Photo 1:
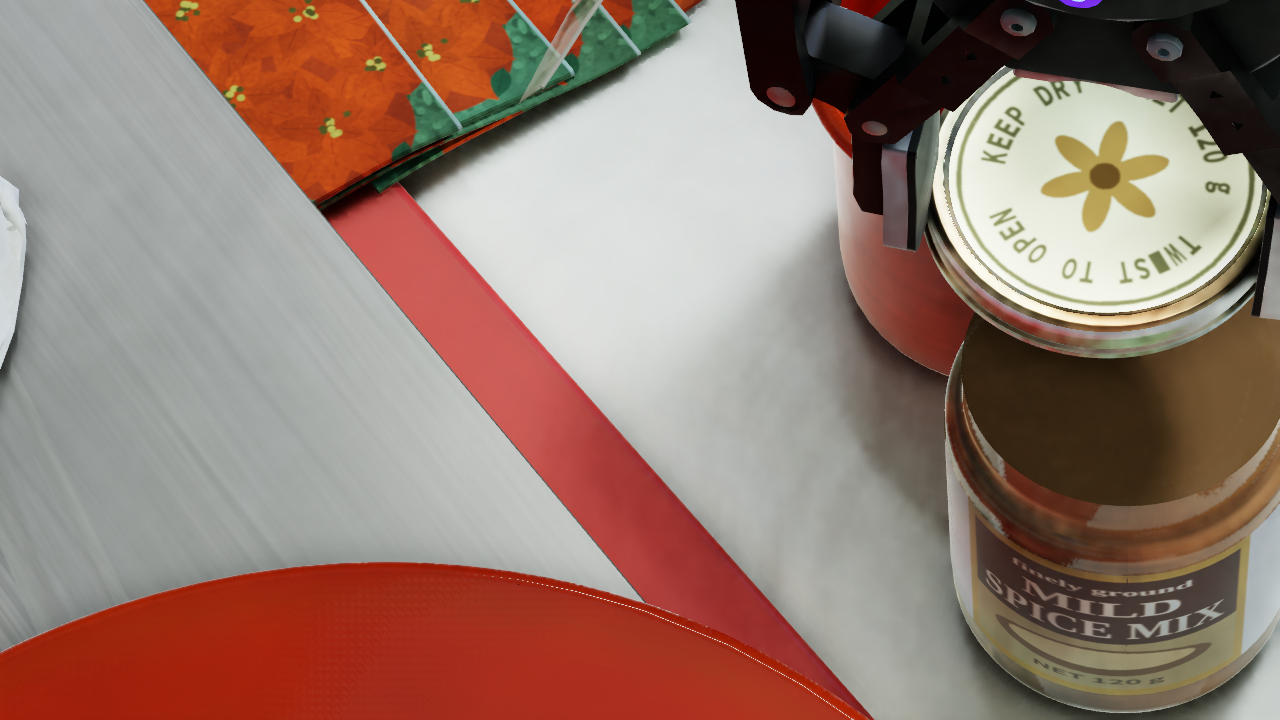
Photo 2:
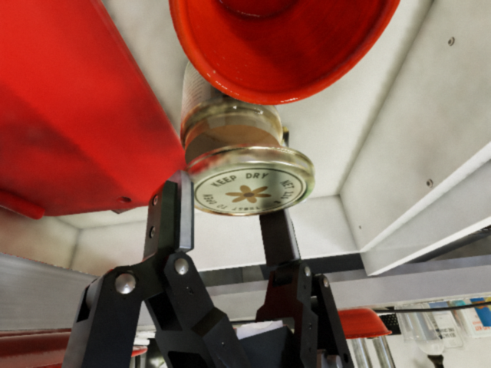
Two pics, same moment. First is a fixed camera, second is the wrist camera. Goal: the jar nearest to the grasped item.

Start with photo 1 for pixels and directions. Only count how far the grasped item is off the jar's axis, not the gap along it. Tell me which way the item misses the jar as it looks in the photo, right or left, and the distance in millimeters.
Left, 4.9 millimeters
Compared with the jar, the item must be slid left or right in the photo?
Right
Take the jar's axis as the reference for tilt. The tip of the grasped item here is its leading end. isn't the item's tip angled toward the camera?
no
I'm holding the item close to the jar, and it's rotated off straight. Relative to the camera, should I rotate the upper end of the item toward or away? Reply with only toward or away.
away
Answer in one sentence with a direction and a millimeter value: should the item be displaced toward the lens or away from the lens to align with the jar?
It should be displaced 20.0 mm toward the lens.
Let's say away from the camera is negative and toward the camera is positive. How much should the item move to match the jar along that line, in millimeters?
+20.0 mm
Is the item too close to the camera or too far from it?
Too far
